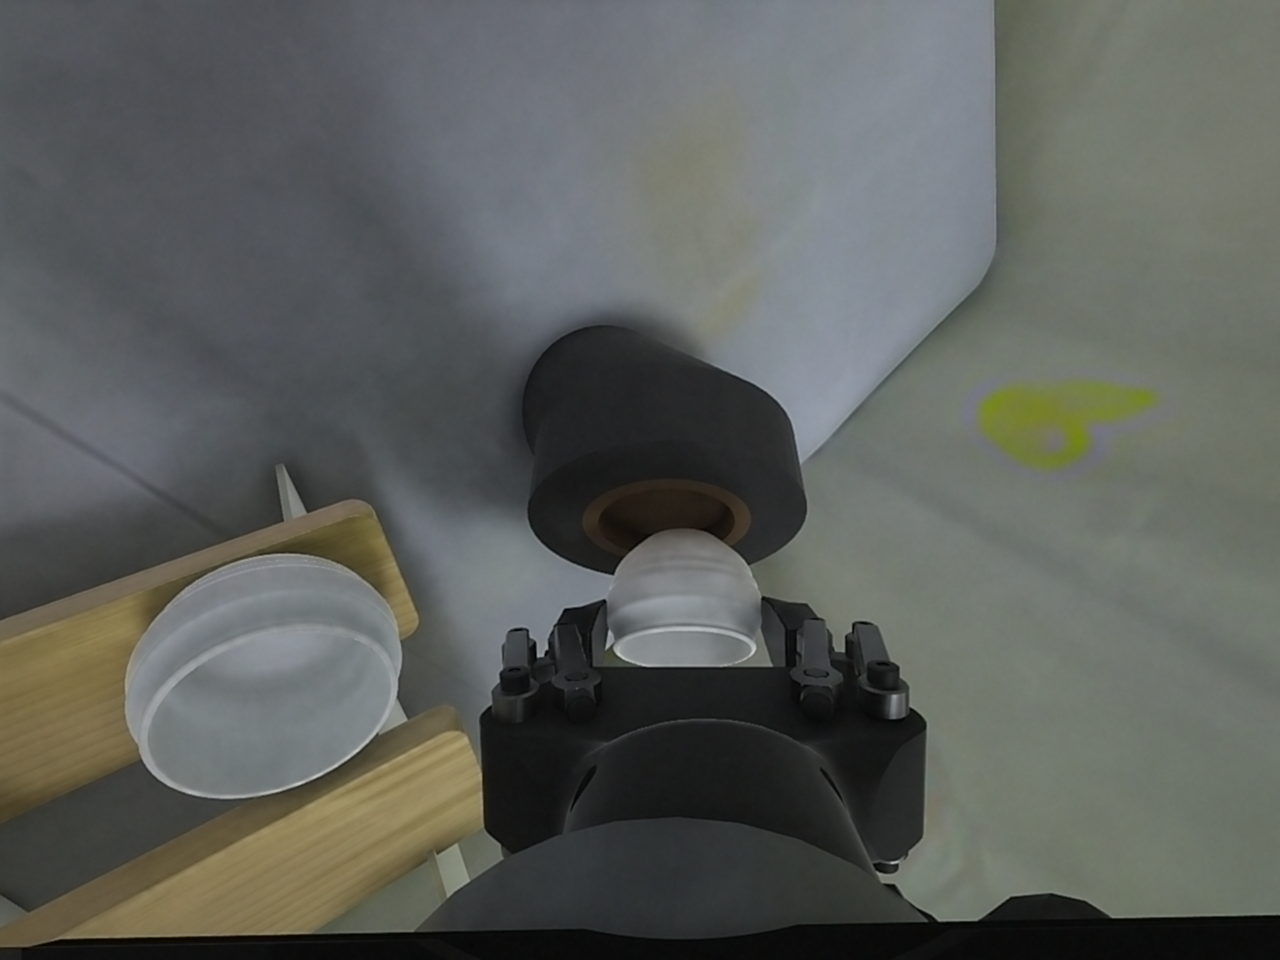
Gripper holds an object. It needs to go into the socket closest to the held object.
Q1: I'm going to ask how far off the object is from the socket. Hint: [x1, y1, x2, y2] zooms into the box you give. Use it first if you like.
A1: [570, 440, 870, 740]
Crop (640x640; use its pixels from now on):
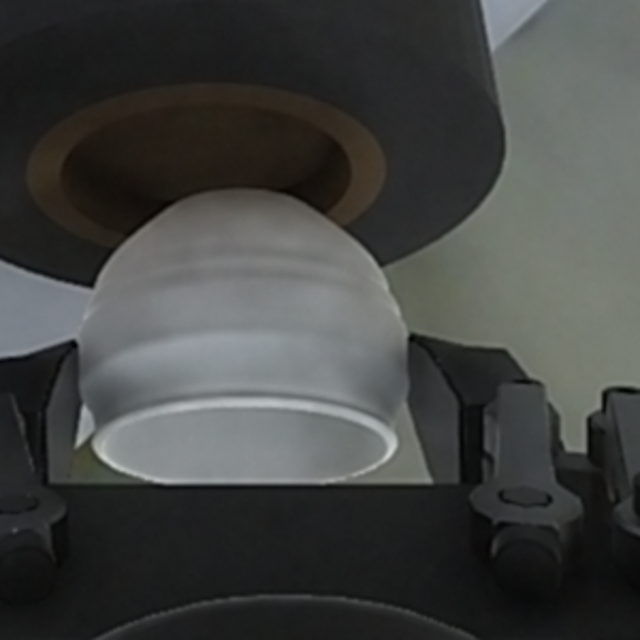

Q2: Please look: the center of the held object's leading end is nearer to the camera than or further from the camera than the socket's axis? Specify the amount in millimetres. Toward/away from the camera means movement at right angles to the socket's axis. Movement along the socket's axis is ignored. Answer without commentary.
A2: Further, 10.1 mm

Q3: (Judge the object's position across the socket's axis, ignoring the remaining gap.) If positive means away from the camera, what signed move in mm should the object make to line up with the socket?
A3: -10.1 mm

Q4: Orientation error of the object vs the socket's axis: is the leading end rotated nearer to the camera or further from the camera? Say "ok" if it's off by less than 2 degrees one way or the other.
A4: ok

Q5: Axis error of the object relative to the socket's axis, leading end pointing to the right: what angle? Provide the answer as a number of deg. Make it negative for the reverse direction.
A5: 1
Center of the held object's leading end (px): (238, 223)
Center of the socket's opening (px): (205, 182)
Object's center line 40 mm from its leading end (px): (243, 424)
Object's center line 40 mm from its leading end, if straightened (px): (246, 423)
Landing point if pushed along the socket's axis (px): (237, 205)
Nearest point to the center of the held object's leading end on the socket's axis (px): (205, 200)
